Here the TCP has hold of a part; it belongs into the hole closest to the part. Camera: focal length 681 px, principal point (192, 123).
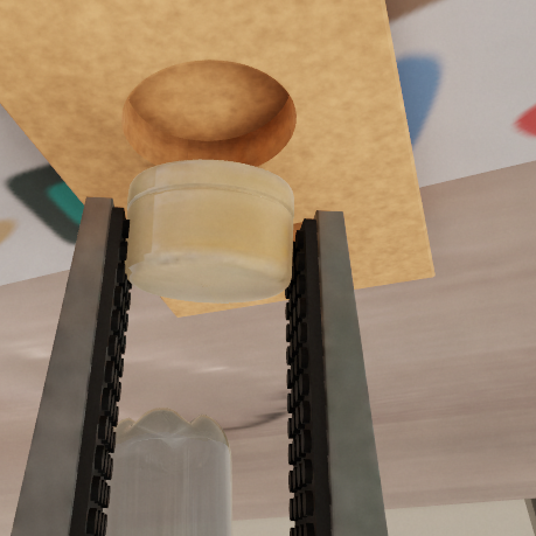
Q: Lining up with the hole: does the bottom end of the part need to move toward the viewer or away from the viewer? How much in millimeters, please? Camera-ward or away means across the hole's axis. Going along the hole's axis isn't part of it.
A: 0.0 mm
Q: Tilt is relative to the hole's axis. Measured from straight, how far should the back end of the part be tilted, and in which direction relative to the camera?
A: 13.7°, toward the camera
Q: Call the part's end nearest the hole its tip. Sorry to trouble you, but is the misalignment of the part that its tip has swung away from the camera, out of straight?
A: No
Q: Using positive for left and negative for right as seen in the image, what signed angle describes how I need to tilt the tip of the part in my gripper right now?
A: 3.3°
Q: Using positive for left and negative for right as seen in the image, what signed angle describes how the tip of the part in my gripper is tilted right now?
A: -3.3°
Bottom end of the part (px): (211, 192)
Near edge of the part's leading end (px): (209, 158)
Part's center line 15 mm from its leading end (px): (207, 273)
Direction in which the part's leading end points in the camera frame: [0.05, -0.88, 0.47]
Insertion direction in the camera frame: [0.00, -0.75, 0.66]
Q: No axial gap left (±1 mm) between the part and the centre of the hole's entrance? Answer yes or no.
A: No
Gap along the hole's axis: 16.9 mm
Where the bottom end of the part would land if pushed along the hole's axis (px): (209, 123)
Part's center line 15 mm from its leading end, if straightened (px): (212, 264)
